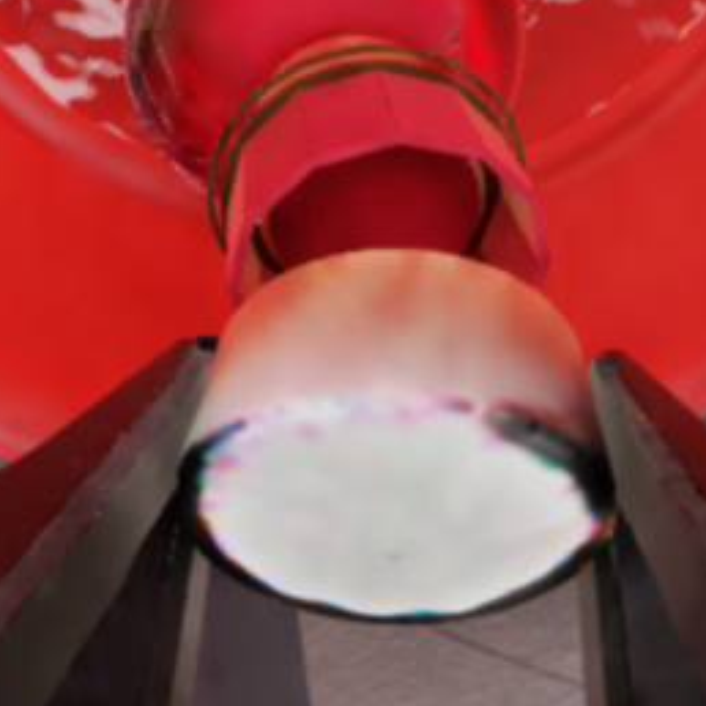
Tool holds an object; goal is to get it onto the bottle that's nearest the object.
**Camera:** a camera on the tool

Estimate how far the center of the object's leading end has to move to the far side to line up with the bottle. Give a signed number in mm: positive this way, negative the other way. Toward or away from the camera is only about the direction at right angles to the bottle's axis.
-12.0

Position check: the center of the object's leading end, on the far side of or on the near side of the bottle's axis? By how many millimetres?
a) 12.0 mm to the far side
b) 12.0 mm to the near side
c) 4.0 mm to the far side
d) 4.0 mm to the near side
a

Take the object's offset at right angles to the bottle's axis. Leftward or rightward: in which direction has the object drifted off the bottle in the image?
Leftward

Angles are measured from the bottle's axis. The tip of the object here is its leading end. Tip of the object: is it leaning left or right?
Right.

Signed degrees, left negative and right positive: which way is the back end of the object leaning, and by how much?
-12°
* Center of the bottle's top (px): [395, 279]
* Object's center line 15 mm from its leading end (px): [395, 483]
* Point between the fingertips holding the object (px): [400, 388]
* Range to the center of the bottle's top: 9.9 cm
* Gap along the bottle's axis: 6.6 mm
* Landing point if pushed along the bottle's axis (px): [390, 353]
